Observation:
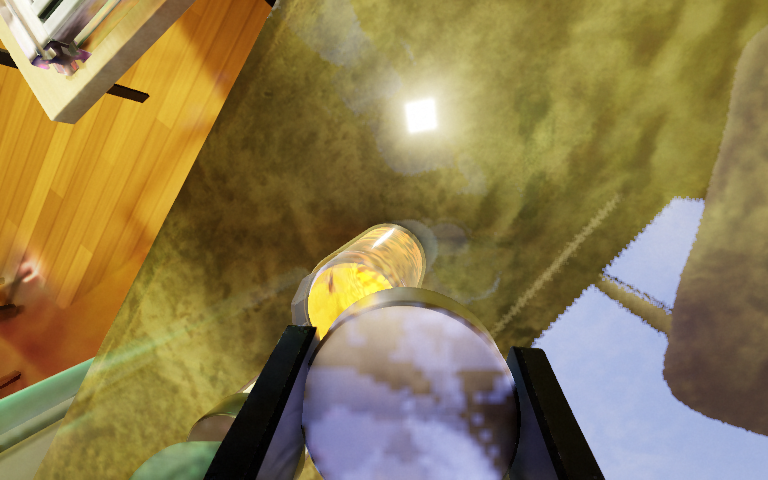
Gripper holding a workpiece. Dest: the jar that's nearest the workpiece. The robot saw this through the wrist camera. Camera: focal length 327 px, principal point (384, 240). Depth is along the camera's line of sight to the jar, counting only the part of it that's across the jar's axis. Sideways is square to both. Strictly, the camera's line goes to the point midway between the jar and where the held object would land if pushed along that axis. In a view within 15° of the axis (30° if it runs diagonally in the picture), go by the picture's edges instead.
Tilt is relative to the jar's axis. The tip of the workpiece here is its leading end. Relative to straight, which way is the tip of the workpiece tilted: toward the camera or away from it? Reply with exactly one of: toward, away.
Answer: away
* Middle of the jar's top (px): (344, 321)
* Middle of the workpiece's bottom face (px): (407, 383)
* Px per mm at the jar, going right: 3.0
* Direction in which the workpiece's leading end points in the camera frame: [0.13, 0.00, 0.99]
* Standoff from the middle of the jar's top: 27.1 mm
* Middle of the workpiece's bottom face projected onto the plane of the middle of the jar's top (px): (420, 335)
